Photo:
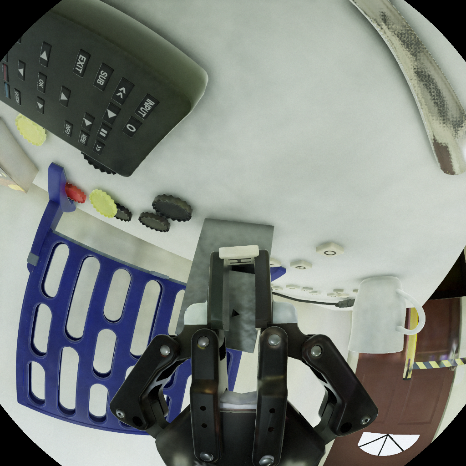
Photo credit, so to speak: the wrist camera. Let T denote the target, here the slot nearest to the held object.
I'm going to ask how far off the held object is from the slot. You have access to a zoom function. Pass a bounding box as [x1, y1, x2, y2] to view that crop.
[200, 200, 300, 300]
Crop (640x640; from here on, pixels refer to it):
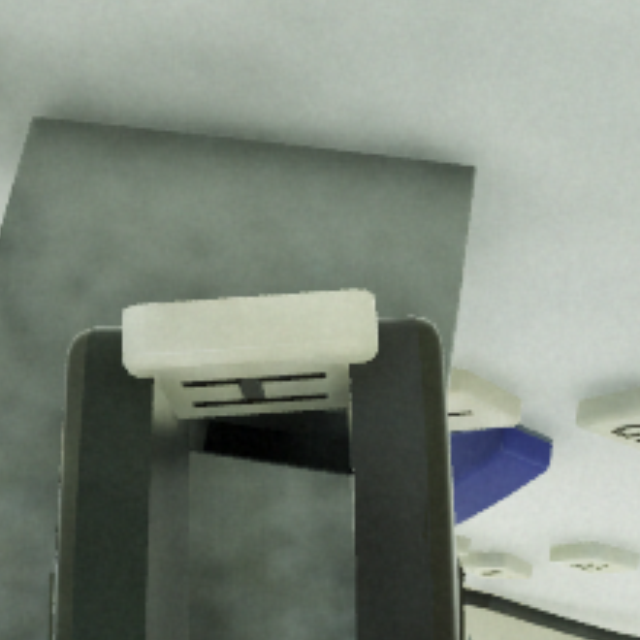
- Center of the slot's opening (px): (280, 433)
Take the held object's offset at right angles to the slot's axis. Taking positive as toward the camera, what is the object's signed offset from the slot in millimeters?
+3 mm
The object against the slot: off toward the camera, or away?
toward the camera
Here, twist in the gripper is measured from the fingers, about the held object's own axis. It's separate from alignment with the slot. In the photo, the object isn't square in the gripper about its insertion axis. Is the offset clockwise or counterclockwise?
Counterclockwise
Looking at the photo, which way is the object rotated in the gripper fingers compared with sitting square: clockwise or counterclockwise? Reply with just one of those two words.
counterclockwise
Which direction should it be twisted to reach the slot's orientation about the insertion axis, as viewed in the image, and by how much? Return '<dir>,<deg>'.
clockwise,13
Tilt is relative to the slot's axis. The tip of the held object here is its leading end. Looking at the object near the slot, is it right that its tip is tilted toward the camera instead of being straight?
No
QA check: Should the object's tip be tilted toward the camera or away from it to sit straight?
The tip should be tilted 4° toward the camera.
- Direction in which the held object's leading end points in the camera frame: [0.10, 0.37, 0.93]
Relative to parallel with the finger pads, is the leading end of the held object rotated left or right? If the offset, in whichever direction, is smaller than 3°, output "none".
none
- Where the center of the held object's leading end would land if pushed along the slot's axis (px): (288, 460)
